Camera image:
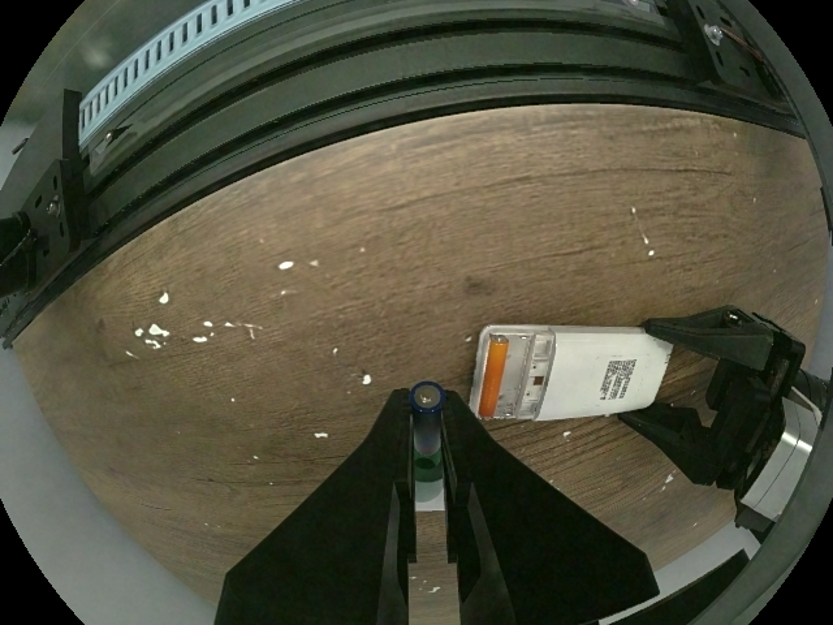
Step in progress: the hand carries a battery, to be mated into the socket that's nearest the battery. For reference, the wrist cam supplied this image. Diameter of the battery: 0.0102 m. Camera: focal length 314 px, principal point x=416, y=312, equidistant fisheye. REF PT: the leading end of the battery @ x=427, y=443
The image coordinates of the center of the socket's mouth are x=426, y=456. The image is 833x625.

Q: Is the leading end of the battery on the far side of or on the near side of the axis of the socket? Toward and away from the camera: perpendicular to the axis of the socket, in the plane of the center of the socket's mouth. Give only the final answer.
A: far side
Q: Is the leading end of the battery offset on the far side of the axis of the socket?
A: yes
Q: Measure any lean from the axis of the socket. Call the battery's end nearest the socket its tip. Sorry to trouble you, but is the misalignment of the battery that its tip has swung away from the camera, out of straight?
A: Yes
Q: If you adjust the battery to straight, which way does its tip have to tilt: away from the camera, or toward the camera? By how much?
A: Toward the camera, 6 degrees
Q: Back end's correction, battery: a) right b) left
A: a
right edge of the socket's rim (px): x=440, y=458
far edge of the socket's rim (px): x=428, y=443
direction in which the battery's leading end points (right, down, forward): [0.03, 0.67, 0.75]
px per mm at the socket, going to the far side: 2.2
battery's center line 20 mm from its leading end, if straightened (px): x=431, y=421
